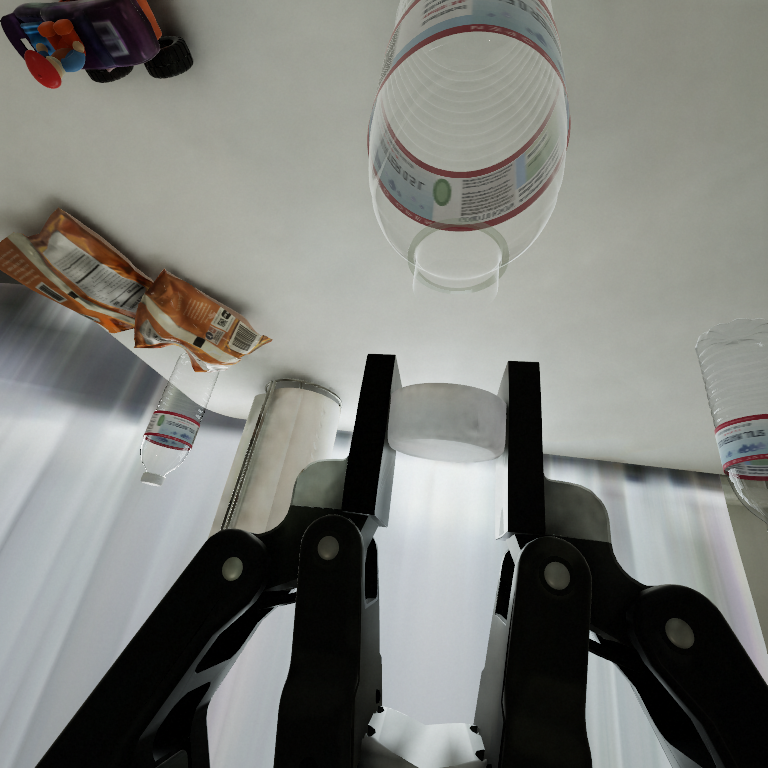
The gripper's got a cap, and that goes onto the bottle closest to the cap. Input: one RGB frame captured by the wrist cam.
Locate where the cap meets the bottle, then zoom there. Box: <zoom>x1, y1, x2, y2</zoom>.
<zoom>290, 150, 640, 500</zoom>
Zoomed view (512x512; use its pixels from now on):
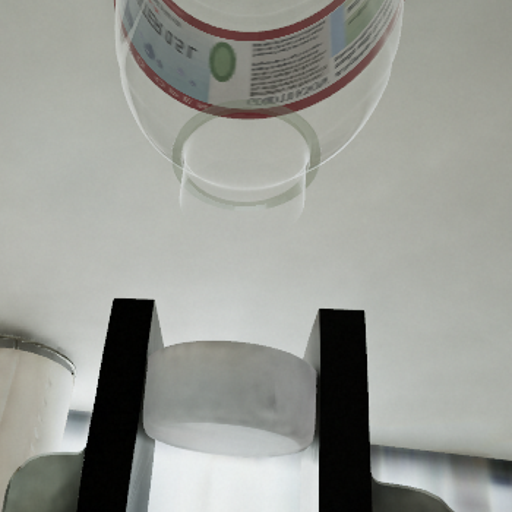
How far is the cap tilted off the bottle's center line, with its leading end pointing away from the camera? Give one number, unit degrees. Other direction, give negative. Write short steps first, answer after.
Leading end at (229, 372)
10 mm back along its center line: (224, 430)
If it were straight, that would be at (224, 429)
The difference has a component of 2.0 px away from the camera
At about 2.06 px/mm, that's 2.0 / 2.06 = 1.0 mm
Its rear end leans asin(1.0 / 10) = 6° that way, so its leading end points toward the camera
=> -6
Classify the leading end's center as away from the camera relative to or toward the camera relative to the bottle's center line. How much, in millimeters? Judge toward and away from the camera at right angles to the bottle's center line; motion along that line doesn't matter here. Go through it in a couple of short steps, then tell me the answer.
Leading end at (229, 372), bottle at (240, 204)
Gap along the axis ≈ 31.0 mm
Pushed straight on, it lands at (241, 224)
Its miss has a component of 20.0 px away from the camera
Scale that way ≈ 3.54 px/mm
Offset = 20.0 / 3.54 = 5.6 mm
=> 5.6 mm away
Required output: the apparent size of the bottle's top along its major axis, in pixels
125
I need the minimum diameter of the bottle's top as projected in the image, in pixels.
83
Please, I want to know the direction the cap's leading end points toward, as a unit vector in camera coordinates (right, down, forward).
[0.13, -0.92, 0.36]
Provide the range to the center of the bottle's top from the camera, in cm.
10.9 cm
